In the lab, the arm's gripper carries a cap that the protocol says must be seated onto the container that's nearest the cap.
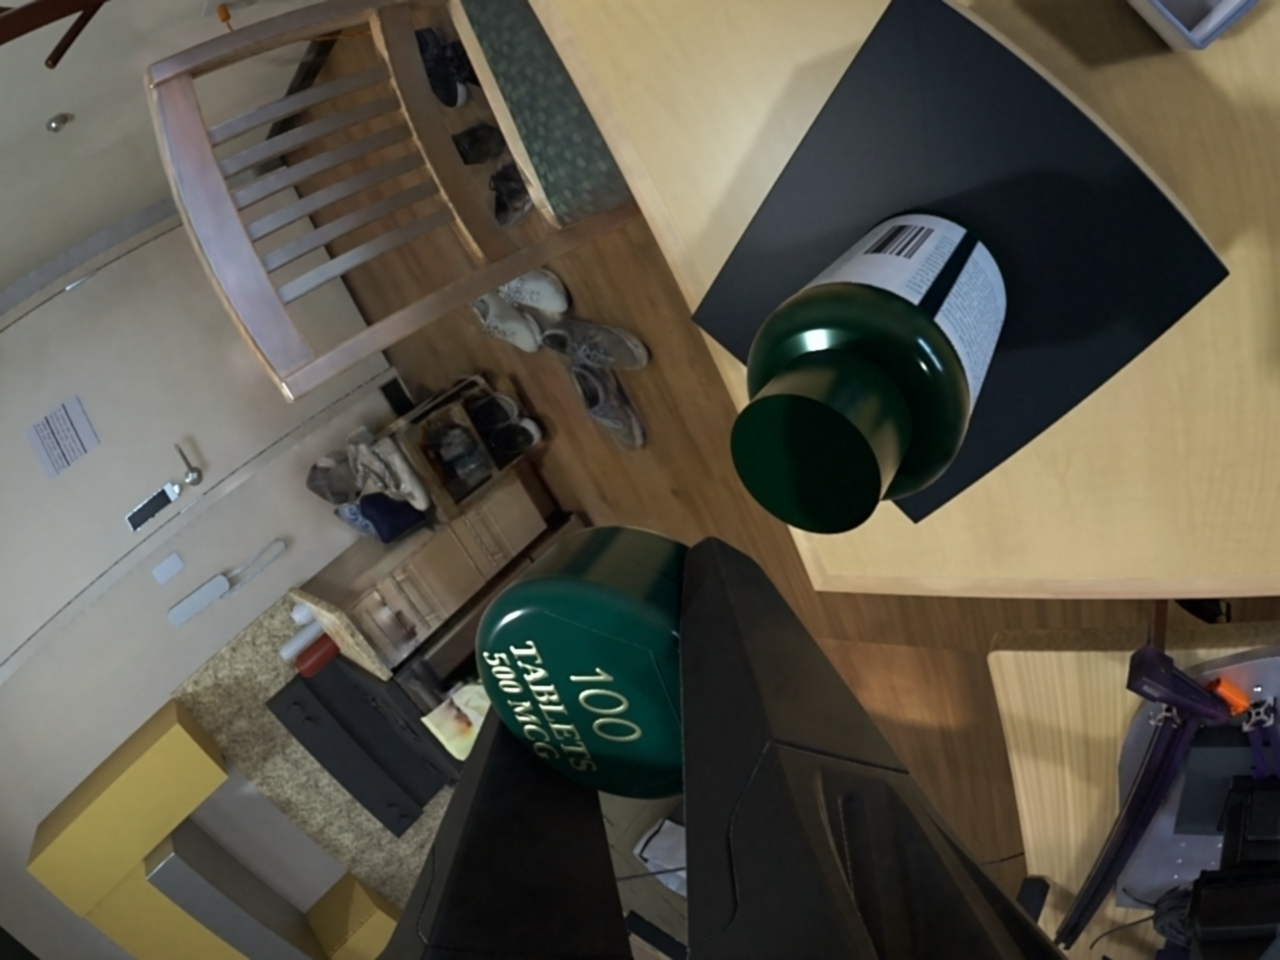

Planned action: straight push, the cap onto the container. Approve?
Not yet. Tilt the cap's back end 5° to the left and 21° away from the viewer, pivoting on its leading end. Shift the cap 4 mm to the right and 9 mm toward the viewer. Then slide it straight on.
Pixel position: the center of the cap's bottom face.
[641, 636]
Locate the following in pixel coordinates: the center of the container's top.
[802, 468]
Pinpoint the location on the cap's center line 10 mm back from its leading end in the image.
[614, 675]
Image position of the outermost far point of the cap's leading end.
[593, 700]
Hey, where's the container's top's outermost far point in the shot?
[767, 512]
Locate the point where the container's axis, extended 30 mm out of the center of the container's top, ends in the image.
[721, 574]
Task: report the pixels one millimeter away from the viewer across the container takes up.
3.9
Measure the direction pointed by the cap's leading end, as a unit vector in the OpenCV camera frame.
[0.38, -0.38, 0.84]
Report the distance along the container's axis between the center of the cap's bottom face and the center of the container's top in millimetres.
42 mm
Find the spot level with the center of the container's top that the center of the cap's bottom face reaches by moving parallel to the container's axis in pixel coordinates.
[766, 484]
